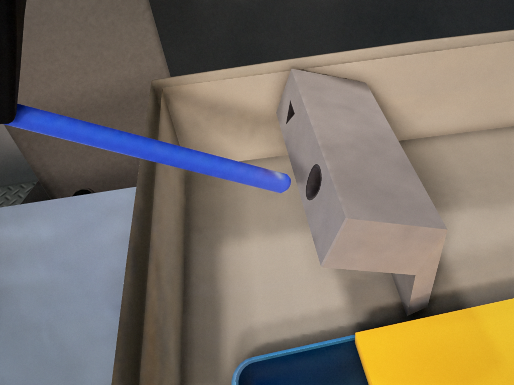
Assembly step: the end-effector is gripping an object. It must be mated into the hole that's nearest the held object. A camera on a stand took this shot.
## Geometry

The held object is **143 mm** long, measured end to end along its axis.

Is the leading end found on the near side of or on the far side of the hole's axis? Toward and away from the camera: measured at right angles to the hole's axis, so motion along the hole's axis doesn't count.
near side
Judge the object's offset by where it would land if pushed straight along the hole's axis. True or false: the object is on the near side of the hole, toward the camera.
True
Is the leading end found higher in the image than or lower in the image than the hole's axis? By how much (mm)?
lower, 1.6 mm
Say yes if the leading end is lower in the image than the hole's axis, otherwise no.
yes
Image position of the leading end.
[289, 185]
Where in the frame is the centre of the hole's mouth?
[313, 183]
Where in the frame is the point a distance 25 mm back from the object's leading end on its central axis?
[219, 167]
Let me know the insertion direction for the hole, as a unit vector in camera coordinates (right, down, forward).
[0.95, 0.11, 0.28]
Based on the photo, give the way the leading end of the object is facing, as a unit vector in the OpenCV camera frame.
[0.93, 0.23, 0.30]
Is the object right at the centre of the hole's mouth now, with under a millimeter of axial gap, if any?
no
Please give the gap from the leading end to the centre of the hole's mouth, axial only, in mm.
10.3 mm
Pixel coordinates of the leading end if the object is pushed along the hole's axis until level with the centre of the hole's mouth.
[316, 188]
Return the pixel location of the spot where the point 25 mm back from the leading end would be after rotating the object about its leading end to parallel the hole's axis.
[217, 176]
